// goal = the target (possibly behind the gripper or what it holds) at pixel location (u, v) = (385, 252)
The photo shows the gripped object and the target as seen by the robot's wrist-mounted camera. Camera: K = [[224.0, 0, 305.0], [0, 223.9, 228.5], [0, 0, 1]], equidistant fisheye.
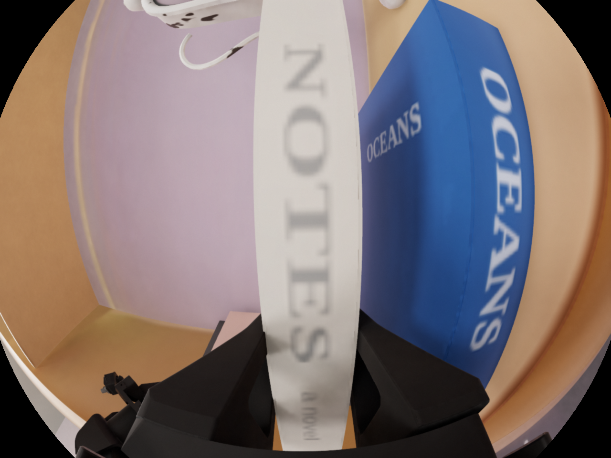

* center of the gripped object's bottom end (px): (332, 248)
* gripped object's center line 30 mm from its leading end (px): (287, 249)
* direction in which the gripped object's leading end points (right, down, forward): [1.00, -0.02, -0.01]
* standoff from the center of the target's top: 35.0 mm
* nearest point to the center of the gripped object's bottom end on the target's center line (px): (333, 253)
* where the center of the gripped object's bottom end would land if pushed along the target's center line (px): (382, 248)
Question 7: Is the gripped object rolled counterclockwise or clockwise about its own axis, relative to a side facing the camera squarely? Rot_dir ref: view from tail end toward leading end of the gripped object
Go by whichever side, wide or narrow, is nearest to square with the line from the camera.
clockwise
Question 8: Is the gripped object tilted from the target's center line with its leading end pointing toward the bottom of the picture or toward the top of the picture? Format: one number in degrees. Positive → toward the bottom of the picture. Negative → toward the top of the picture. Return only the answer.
-1.1
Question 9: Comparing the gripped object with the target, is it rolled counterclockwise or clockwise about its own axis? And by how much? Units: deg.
counterclockwise, 0.6°
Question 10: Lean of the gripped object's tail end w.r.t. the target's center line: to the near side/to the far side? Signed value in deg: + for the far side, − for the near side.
0.8
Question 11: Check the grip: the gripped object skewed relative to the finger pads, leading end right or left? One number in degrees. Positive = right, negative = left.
89.6
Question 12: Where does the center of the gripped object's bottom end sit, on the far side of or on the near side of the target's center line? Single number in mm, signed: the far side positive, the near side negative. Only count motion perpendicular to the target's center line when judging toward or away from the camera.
6.7
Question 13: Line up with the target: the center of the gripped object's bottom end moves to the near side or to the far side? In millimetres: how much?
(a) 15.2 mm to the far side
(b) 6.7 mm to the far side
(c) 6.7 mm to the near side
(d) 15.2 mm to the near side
c
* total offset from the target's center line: 7.4 mm
